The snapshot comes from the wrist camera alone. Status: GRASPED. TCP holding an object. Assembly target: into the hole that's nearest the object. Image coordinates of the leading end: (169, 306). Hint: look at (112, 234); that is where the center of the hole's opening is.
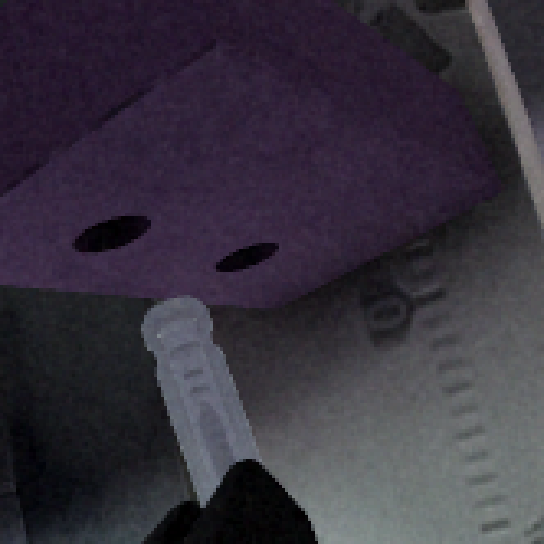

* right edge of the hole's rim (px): (150, 221)
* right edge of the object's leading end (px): (200, 296)
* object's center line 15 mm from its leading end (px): (203, 403)
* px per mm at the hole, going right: 6.7
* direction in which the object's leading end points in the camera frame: [-0.34, -0.91, 0.22]
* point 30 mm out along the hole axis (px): (175, 422)
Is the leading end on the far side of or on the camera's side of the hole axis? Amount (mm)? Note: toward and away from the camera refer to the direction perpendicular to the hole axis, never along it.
1.9 mm to the camera's side
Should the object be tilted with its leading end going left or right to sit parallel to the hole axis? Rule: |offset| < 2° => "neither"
neither
